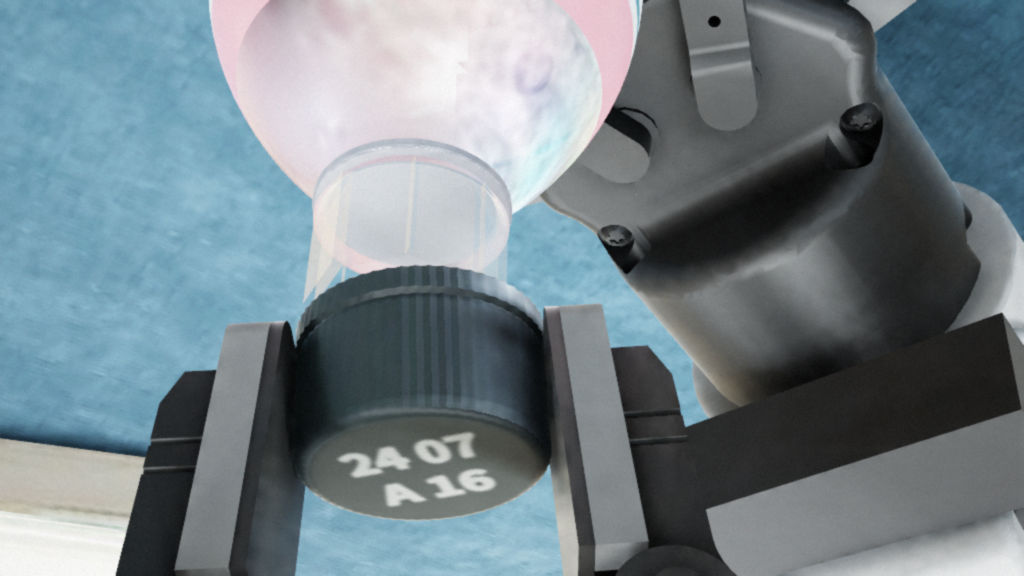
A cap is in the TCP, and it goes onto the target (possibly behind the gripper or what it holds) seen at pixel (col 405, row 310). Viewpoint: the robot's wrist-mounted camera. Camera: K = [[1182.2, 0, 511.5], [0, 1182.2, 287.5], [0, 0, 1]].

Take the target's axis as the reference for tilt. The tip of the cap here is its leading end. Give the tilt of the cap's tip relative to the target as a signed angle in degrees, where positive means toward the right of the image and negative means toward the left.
-4°

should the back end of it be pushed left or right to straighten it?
left

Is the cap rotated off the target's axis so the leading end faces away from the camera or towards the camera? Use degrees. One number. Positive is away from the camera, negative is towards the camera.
-1

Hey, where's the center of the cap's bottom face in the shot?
(421, 337)

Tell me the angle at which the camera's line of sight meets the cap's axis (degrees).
57

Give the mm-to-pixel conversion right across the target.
7.9

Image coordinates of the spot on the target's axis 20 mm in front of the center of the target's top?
(396, 449)

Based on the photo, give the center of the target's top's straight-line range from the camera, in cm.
15.2 cm

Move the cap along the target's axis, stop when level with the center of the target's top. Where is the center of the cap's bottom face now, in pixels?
(422, 310)
